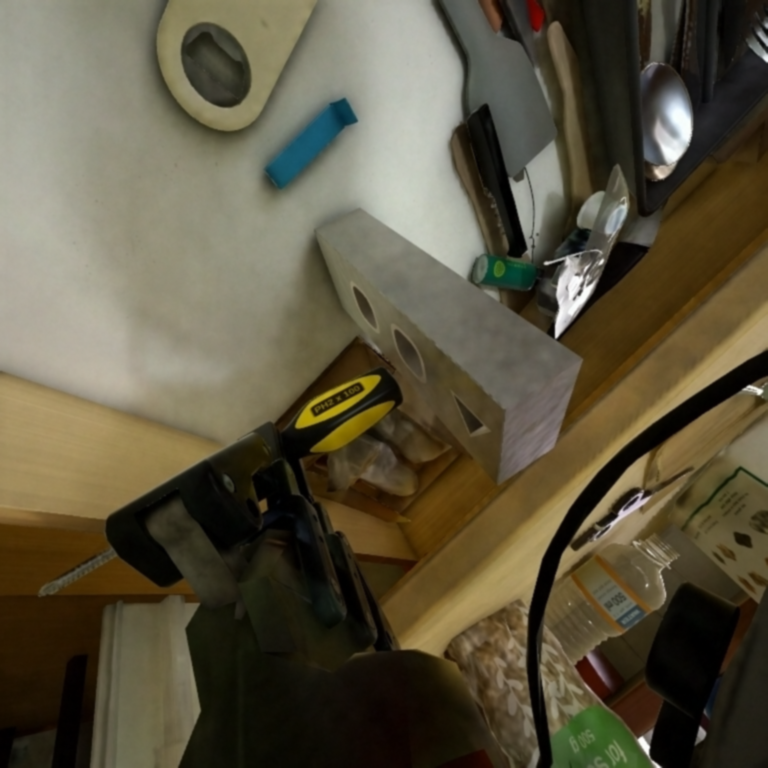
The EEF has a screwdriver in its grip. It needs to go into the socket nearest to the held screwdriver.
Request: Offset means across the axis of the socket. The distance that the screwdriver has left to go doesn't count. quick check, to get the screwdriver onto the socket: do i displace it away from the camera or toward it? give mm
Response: toward the camera, 9.2 mm
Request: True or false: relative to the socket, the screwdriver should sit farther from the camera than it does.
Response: False
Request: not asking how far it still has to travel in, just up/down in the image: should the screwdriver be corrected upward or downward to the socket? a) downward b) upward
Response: b
